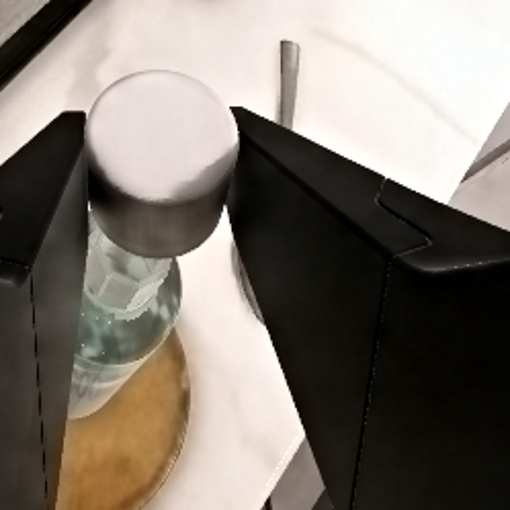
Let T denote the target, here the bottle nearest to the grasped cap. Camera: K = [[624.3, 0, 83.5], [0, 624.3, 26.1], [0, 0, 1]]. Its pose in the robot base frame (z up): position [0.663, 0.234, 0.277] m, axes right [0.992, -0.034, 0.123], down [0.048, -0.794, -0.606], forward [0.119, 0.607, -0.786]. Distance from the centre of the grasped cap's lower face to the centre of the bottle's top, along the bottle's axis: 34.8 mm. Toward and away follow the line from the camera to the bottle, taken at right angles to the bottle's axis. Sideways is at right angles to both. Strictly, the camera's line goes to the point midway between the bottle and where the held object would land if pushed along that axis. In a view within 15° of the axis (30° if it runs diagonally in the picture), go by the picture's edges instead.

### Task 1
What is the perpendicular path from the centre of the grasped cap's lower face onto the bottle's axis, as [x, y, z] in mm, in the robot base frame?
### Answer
[3.3, 2.3, 0.0]

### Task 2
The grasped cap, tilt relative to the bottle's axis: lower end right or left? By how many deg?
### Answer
9° right

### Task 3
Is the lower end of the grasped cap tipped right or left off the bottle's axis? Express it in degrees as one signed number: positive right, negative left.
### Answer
9

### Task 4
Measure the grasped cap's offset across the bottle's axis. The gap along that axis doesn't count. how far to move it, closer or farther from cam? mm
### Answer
farther, 4 mm

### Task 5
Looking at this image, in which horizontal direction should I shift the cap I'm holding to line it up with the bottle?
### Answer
To the right.

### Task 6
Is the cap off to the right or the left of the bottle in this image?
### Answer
The left

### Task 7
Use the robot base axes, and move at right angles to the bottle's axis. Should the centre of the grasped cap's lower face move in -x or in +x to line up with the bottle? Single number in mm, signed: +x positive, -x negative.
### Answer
3
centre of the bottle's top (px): [134, 245]
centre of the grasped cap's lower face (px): [155, 192]
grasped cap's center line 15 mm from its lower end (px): [159, 150]
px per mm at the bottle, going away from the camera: 4.4
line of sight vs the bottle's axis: 22°
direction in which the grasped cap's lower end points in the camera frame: [0.05, 0.63, 0.77]
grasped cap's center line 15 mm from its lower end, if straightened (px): [176, 153]
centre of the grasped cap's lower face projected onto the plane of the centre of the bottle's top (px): [120, 256]
